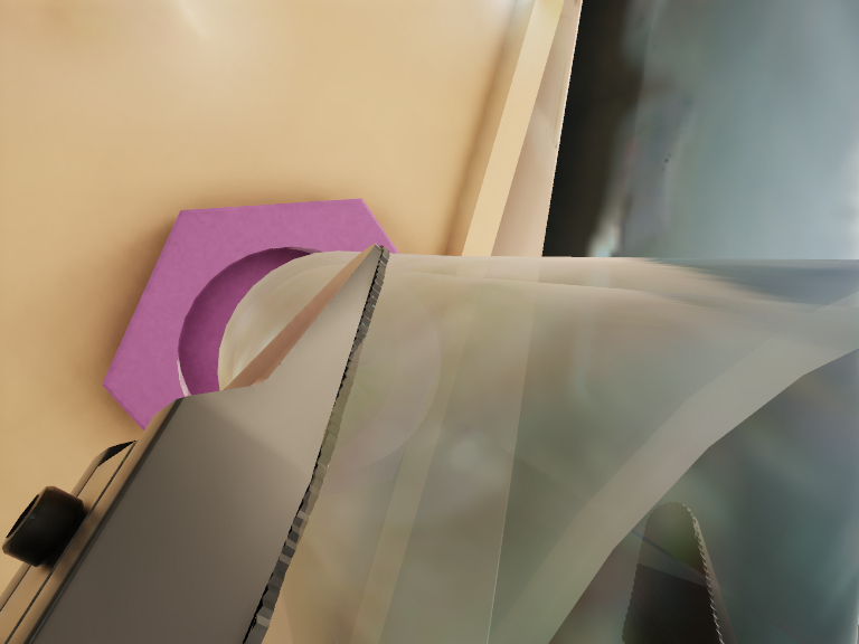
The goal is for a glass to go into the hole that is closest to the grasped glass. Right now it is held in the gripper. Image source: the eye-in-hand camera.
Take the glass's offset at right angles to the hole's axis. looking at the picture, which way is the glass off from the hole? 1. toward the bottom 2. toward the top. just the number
2
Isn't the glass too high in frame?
Yes
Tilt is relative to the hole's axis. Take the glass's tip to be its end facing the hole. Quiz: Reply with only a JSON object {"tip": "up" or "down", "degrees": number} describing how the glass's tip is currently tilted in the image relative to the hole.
{"tip": "up", "degrees": 3}
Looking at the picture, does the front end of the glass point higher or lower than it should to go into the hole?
higher
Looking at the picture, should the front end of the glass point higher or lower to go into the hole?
lower
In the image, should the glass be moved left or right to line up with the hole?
Left
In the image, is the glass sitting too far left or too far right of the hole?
Right
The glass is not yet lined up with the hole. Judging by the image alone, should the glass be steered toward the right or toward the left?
Toward the left
